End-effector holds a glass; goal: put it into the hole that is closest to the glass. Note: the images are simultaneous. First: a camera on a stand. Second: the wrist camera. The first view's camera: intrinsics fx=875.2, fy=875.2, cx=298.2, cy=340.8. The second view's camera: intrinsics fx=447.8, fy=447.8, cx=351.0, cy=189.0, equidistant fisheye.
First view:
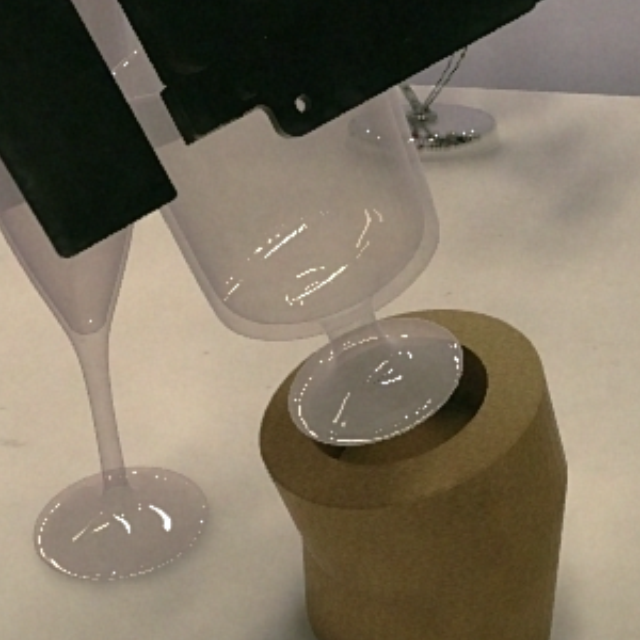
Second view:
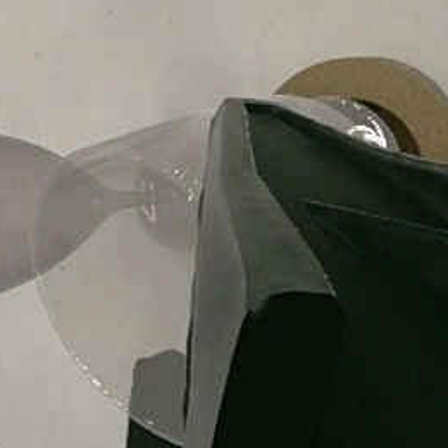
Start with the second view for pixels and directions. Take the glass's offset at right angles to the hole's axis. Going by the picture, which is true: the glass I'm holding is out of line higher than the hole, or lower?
higher
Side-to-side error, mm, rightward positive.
-6.9 mm
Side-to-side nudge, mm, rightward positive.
6.9 mm
